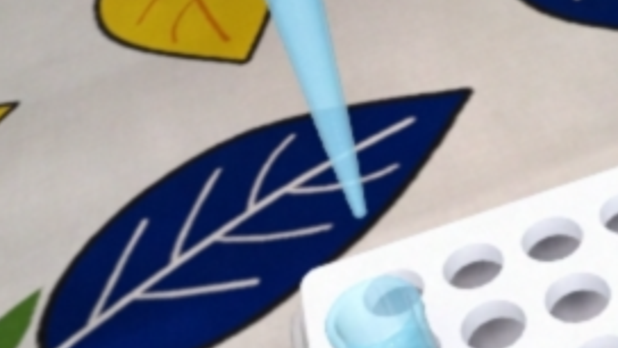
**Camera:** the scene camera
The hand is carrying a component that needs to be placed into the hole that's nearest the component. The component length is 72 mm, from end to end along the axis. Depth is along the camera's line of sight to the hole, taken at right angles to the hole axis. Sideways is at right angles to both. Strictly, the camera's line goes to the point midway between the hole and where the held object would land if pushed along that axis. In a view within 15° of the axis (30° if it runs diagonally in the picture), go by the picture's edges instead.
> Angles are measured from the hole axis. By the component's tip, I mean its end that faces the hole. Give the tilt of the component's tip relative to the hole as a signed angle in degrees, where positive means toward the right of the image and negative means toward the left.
-5.4°

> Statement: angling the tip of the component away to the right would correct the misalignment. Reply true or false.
true

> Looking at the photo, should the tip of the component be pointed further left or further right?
It should be pointed further right.

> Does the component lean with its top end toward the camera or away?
away

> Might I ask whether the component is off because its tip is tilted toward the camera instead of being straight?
Yes

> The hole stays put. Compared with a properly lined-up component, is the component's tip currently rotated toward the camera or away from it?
The tip is rotated 7.5° toward the camera.

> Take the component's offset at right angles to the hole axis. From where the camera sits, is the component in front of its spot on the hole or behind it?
behind

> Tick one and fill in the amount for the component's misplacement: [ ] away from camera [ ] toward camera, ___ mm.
Away from camera, 1.6 mm

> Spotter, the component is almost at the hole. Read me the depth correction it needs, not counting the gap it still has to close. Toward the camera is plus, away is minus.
+1.6 mm
